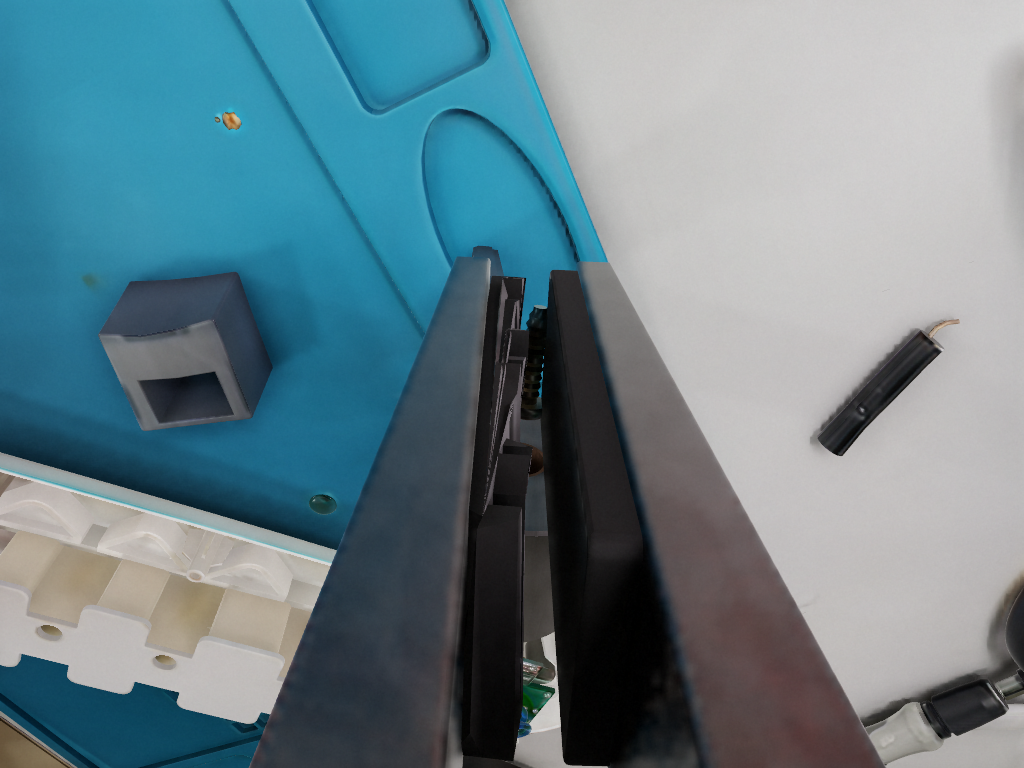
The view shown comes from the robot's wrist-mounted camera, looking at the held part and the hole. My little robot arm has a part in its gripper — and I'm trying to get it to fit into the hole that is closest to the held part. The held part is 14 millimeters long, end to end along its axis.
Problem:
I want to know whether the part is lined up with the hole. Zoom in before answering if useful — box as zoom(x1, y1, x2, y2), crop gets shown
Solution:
zoom(360, 220, 670, 530)
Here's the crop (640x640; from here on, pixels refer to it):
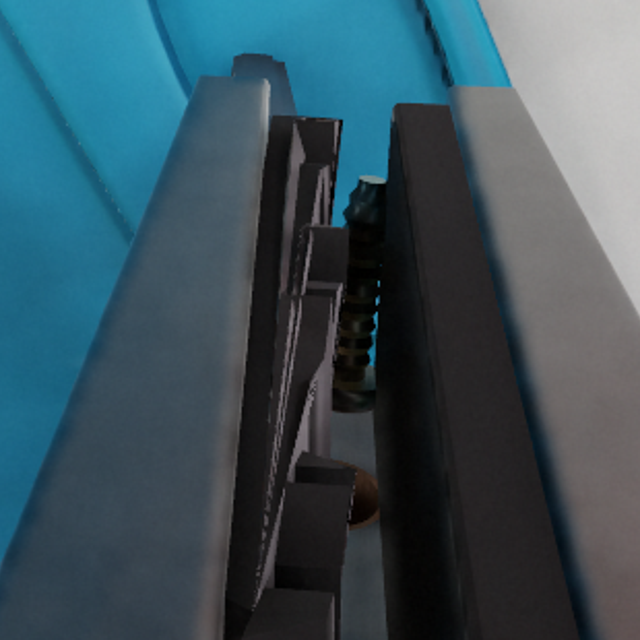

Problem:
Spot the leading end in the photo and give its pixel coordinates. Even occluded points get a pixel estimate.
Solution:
(340, 403)

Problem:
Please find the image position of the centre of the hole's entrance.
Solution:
(327, 493)

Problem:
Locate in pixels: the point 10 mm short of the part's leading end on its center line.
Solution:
(367, 242)

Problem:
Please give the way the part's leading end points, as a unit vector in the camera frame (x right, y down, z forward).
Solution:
[-0.14, 0.91, 0.39]

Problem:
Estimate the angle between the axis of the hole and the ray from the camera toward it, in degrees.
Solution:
51°

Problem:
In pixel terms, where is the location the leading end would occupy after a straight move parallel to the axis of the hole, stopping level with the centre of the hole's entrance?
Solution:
(317, 517)

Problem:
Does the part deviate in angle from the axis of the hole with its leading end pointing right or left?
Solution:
right

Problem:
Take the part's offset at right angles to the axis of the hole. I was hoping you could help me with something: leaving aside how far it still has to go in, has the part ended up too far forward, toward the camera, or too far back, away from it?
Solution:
forward

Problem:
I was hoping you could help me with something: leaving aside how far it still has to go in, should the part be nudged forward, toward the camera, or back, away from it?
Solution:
back

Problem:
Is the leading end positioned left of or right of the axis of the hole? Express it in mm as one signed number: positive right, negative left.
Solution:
-0.3

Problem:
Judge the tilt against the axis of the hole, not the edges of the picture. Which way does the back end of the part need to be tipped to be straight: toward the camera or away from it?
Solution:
The back end needs to be tipped toward the camera.

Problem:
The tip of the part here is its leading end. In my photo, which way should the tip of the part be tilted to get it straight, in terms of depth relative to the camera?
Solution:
Away from the camera
